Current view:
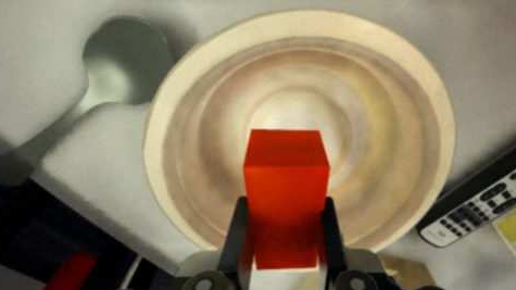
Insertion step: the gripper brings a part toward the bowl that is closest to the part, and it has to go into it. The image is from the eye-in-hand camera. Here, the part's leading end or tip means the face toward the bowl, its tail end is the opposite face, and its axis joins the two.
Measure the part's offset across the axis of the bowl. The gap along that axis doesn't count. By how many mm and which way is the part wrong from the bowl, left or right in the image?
10.9 mm left
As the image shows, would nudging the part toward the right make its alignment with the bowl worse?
No
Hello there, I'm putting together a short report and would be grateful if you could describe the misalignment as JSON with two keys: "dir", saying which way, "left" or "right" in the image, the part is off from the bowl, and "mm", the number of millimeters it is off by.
{"dir": "left", "mm": 10.9}
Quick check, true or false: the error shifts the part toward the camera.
True
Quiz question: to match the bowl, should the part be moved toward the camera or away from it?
Away from it
